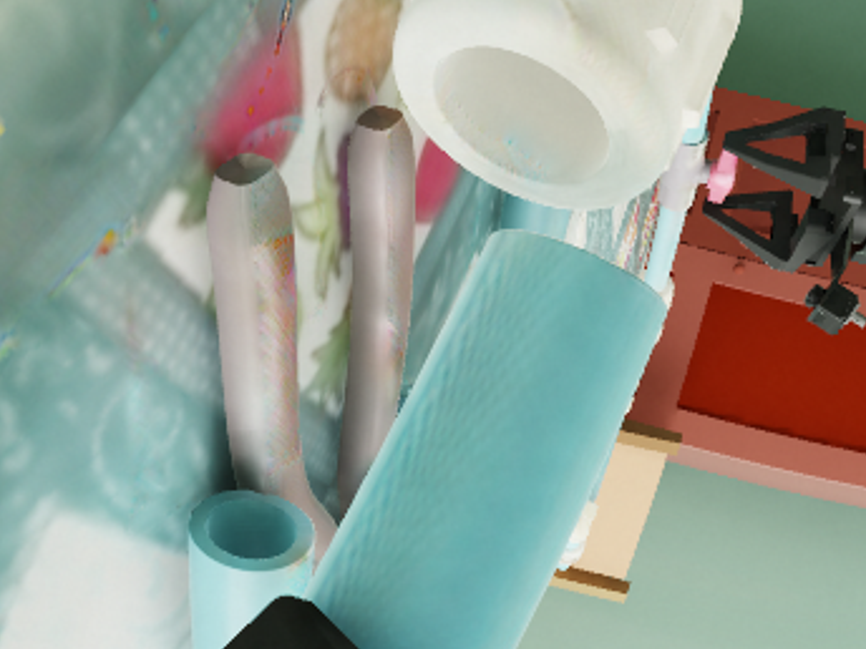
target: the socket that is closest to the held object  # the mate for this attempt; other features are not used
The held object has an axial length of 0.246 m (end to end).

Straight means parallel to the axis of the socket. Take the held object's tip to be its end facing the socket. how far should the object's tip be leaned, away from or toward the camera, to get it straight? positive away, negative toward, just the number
+10°
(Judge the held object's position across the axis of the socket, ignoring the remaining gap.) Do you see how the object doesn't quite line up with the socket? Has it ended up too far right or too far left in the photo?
It's ended up too far right.
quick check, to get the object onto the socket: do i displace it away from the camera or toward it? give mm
toward the camera, 2.6 mm
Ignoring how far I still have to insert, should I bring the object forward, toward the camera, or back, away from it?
I should bring it forward.
